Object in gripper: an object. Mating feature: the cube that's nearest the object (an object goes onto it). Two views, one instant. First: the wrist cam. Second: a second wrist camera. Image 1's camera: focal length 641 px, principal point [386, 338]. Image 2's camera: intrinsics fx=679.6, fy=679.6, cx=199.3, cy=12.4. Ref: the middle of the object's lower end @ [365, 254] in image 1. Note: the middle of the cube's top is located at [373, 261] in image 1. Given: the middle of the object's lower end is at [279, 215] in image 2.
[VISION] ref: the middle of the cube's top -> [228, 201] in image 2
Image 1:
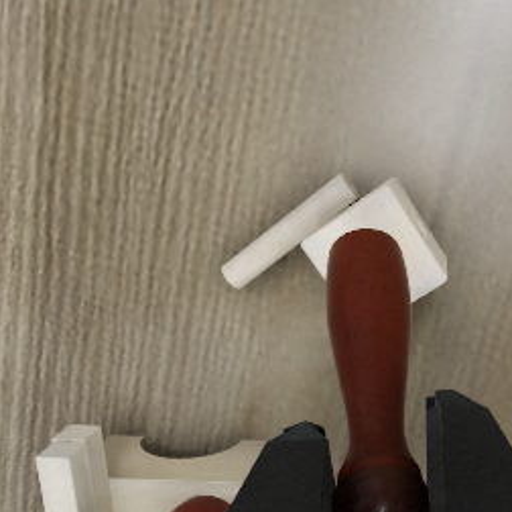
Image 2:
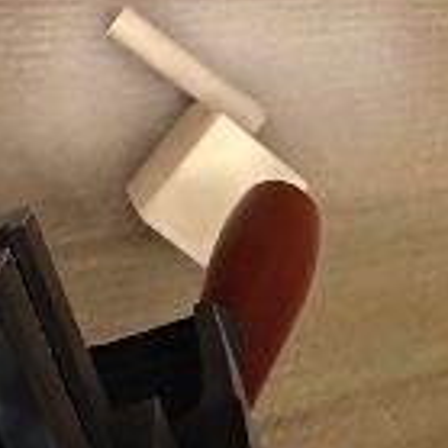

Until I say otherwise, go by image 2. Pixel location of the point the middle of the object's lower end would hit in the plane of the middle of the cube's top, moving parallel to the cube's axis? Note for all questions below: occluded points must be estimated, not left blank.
[250, 194]

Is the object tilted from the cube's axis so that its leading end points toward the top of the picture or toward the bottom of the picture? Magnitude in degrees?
up, 17 deg

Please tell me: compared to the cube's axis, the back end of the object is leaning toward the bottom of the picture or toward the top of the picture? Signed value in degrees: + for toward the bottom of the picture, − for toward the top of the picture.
17

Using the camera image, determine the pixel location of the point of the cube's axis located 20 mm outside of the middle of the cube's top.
[255, 225]

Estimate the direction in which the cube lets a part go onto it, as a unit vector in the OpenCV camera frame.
[-0.23, 0.03, 0.97]

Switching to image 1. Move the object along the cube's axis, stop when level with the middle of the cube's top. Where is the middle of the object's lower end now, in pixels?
[374, 241]

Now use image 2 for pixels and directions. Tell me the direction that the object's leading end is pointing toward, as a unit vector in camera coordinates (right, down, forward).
[0.30, -0.27, 0.92]

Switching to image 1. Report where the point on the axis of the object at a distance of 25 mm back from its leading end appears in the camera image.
[370, 337]

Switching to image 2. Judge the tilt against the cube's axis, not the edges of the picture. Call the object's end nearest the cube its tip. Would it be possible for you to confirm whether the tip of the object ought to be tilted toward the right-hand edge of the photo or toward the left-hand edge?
It ought to be tilted toward the left-hand edge.

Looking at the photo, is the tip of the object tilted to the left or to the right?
To the right.

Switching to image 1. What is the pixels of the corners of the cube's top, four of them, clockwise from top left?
[298, 243], [386, 183], [448, 279], [360, 334]

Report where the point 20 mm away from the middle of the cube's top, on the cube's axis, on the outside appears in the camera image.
[364, 277]

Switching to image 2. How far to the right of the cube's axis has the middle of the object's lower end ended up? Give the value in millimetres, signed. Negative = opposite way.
5

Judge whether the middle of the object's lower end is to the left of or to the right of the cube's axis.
right

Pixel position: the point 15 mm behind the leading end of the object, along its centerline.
[264, 259]

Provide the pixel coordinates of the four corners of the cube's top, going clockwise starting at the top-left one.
[222, 111], [312, 186], [235, 291], [139, 217]

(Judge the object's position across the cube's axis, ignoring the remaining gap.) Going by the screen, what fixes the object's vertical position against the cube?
Bring it lower

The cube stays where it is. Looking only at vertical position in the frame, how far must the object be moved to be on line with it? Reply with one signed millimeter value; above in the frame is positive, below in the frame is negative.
-1 mm

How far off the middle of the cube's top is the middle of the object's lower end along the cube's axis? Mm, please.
19 mm

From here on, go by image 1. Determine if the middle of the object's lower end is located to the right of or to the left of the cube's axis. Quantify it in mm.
0 mm

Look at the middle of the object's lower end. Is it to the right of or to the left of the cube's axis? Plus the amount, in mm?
0 mm

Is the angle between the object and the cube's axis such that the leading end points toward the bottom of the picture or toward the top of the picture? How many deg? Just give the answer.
up, 34 deg

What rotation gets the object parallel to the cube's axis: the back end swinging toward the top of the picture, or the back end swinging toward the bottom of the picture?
up
